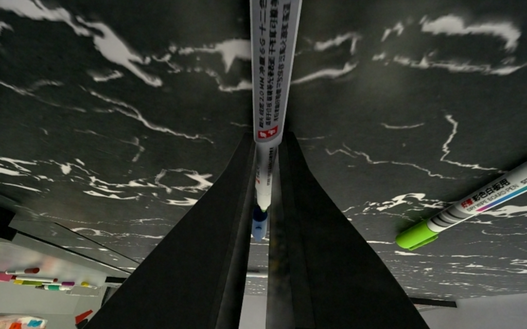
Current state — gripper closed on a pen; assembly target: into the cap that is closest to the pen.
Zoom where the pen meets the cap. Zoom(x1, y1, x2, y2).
zoom(210, 170, 310, 270)
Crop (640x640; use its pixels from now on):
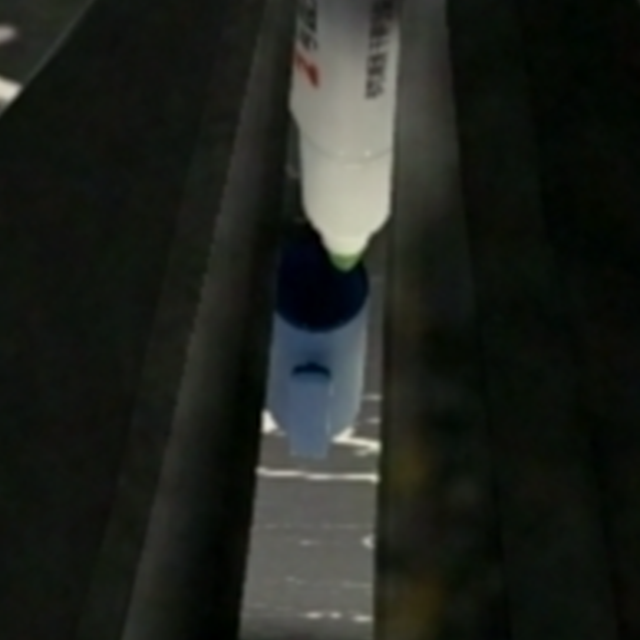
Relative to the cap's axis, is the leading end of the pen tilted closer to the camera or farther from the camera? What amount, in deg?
Farther, 1°
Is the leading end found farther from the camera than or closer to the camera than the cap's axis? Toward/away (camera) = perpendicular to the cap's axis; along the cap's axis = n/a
Closer
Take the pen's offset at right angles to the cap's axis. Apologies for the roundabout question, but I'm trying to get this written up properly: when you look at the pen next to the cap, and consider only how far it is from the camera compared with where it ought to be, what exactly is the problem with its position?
It's too close to the camera
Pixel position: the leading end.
(344, 263)
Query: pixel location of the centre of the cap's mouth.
(318, 283)
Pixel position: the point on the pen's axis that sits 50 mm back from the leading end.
(357, 19)
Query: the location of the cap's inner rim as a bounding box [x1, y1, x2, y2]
[274, 242, 361, 326]
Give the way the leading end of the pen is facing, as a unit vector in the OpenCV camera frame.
[-0.02, 0.51, 0.86]
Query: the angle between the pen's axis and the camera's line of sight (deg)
20°
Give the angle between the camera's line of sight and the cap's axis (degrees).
21°
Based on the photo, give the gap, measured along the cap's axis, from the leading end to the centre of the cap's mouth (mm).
10.8 mm
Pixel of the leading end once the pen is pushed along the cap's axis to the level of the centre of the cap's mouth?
(341, 301)
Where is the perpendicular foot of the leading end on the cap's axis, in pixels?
(319, 244)
